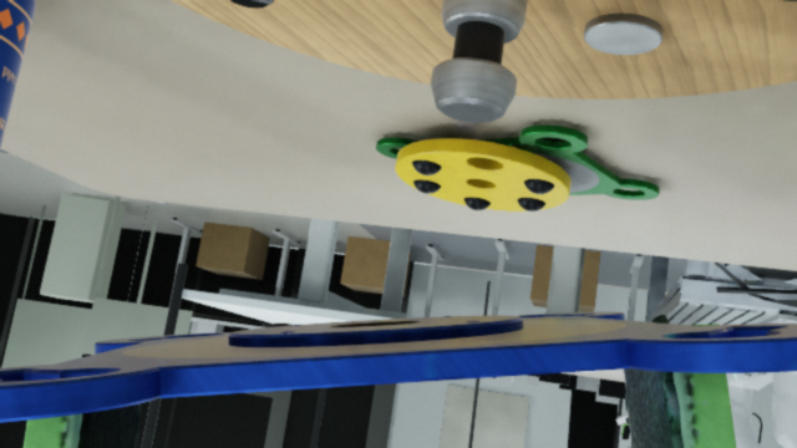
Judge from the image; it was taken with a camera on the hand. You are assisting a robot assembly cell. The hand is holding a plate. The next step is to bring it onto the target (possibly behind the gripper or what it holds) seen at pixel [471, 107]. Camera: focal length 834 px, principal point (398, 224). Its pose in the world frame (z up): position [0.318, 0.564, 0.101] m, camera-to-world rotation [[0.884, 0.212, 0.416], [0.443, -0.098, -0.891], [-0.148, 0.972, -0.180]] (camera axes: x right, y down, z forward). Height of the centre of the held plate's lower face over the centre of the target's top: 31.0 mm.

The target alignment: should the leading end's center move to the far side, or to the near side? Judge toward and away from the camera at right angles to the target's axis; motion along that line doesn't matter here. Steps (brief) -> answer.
Leading end at (376, 322), target at (471, 107)
Gap along the axis ≈ 31.0 mm
Pushed straight on, it lands at (407, 119)
Its miss has a component of 20.3 px to the far side
Scale that way ≈ 2.17 px/mm
Offset = 20.3 / 2.17 = 9.4 mm
So: near side
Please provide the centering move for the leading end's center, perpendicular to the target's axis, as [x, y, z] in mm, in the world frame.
[3.8, 12.4, 0.0]
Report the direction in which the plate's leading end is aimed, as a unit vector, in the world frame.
[-0.22, 0.00, -0.97]
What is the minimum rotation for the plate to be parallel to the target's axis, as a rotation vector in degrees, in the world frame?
[0, -13, 0]
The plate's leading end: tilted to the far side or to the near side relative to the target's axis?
near side
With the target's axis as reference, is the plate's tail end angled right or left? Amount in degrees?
right, 12°
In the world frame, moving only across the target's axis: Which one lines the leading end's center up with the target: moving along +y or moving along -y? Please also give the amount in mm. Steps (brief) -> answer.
Move right ≈ 8.9 mm, along [0.89, 0.45, 0.00]
Move to the far side ≈ -9.4 mm, along [0.45, -0.89, 0.00]
y: 8.9 × 0.45 + -9.4 × -0.89 = 12.4 mm
So: +y, 12.4 mm
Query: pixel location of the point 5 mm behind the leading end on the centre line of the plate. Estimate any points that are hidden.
(378, 357)
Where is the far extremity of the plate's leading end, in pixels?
(379, 318)
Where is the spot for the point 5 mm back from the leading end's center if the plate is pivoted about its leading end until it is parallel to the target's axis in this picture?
(370, 357)
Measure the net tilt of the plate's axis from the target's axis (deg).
13°
